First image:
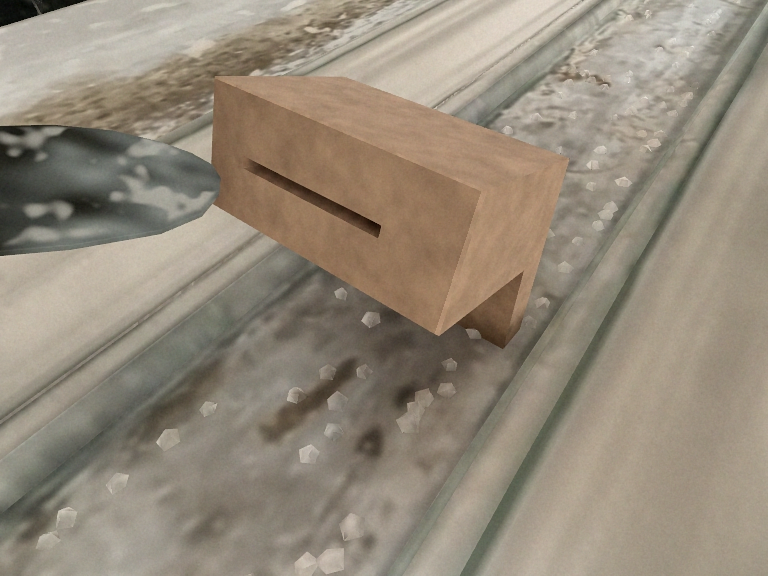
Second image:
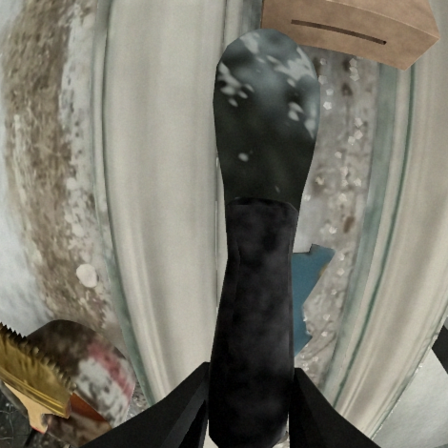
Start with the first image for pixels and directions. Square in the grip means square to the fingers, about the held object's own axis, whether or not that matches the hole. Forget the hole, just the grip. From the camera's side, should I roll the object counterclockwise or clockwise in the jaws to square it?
counterclockwise
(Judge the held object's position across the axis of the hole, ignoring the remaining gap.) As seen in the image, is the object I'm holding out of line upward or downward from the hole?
upward
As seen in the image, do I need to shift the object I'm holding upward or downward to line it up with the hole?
downward
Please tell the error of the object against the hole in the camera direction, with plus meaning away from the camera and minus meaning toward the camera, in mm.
+27.5 mm
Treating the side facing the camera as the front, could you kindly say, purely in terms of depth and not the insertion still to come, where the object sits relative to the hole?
Behind it
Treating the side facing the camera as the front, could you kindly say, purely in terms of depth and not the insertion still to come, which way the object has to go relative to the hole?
Toward the front
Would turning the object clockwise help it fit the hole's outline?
No.
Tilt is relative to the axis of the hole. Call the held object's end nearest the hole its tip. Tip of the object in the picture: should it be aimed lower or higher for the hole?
higher
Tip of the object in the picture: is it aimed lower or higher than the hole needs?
lower
